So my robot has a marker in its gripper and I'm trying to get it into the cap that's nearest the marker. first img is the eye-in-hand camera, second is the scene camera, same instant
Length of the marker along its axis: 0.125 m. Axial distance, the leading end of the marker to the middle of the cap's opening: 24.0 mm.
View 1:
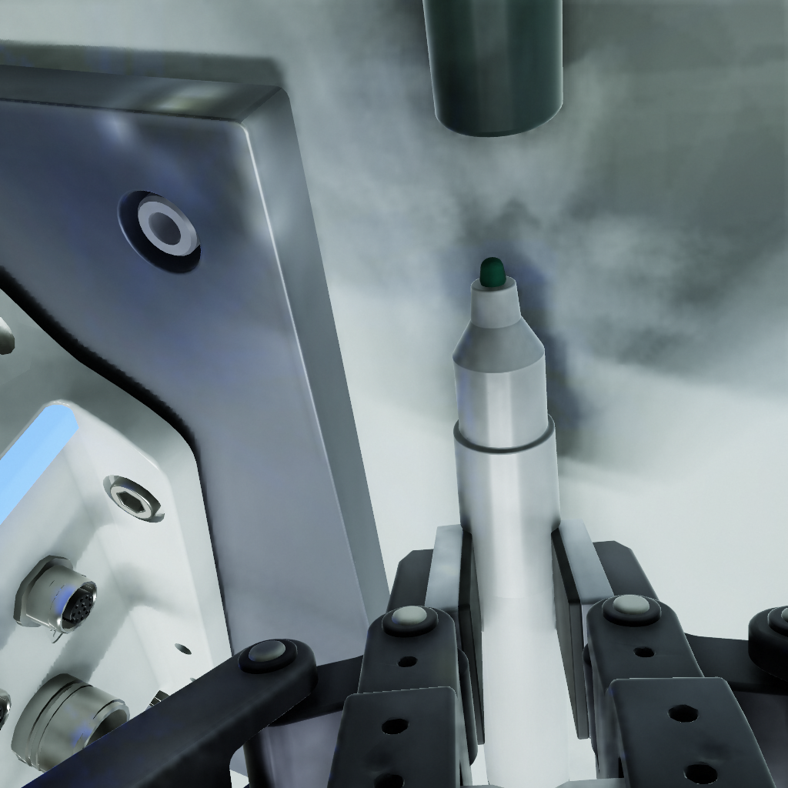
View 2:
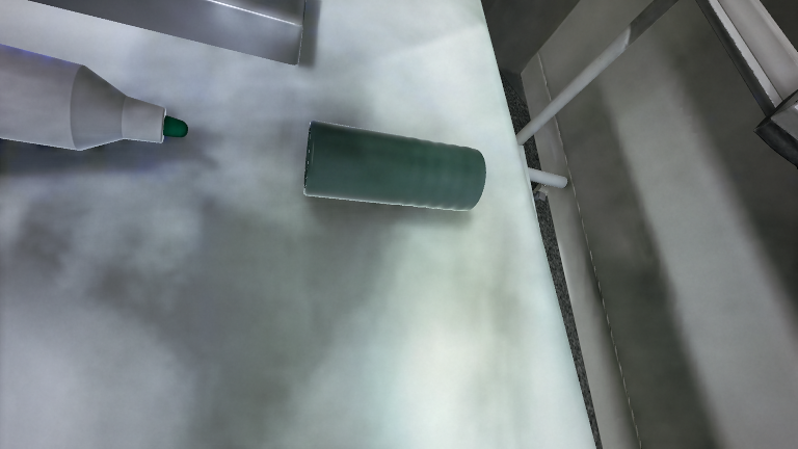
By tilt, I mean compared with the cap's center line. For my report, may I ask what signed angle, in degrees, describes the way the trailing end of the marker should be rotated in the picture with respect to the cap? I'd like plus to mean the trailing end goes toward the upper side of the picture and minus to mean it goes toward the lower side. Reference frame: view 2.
-4°
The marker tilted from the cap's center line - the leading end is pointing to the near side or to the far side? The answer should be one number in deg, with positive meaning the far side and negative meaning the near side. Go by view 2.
14
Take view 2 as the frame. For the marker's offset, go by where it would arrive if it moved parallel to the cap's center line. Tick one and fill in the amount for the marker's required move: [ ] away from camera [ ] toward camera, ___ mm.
Toward camera, 1 mm
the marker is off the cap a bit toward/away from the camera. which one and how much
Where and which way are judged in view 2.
away, 1 mm
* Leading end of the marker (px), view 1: (491, 258)
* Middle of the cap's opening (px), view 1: (498, 108)
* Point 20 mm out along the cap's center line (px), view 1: (505, 235)
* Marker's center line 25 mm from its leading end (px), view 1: (501, 399)
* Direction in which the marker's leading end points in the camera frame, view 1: [-0.12, -0.88, -0.47]
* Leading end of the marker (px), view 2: (187, 130)
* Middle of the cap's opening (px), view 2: (307, 158)
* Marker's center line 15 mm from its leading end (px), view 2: (90, 110)
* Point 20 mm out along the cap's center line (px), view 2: (208, 144)
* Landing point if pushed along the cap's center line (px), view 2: (307, 148)
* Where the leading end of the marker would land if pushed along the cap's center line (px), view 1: (480, 110)
